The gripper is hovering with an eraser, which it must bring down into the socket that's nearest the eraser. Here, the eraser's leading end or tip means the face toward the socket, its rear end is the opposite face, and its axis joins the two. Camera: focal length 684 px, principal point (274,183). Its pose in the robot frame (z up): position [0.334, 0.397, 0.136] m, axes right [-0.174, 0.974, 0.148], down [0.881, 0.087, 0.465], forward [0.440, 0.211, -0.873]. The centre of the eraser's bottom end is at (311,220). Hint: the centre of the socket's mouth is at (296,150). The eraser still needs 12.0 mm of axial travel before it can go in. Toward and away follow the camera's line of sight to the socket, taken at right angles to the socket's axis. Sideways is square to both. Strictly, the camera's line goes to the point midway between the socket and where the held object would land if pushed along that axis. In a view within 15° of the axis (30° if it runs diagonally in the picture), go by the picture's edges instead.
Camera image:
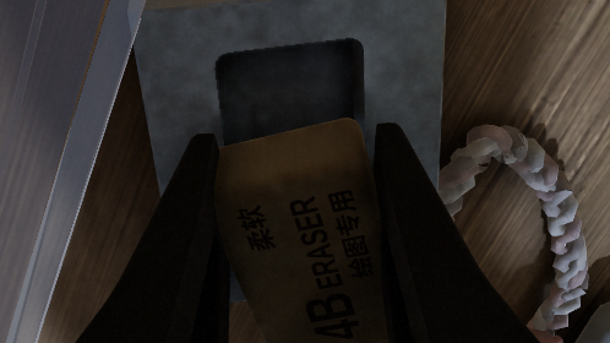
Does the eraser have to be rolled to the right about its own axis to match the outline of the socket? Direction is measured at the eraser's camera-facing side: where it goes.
yes
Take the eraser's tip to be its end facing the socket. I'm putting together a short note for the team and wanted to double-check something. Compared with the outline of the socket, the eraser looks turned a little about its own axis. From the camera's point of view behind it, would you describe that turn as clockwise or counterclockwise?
Counterclockwise
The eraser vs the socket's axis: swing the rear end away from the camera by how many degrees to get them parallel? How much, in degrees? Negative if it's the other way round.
-5
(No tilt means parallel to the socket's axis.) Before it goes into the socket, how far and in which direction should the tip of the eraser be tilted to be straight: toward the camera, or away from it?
5° away from the camera
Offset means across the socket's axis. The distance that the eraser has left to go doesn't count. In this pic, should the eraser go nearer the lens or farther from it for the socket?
Nearer
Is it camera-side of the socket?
No.
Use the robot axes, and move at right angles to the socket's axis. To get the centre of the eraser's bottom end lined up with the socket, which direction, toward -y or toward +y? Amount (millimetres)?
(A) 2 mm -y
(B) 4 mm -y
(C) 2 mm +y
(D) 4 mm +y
A
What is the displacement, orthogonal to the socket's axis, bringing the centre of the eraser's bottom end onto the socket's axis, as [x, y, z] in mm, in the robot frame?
[-7.5, -2.0, 0.0]
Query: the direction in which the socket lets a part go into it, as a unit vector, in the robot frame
[0.00, 0.00, -1.00]
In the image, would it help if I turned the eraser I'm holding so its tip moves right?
No
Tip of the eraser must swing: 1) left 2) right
1
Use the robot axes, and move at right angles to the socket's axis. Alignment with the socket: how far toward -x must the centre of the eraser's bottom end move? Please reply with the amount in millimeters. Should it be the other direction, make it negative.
8
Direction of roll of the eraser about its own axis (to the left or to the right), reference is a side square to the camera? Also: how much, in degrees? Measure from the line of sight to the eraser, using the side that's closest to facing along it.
left, 13°
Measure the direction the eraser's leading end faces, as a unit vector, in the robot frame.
[-0.17, 0.14, -0.97]
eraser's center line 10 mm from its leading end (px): (312,259)
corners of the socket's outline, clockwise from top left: (213,54), (363,36), (366,232), (237,251)
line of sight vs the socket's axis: 27°
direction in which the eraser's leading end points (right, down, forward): [0.02, -0.59, 0.80]
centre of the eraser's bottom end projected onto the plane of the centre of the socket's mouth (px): (298,187)
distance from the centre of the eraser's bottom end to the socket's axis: 8 mm
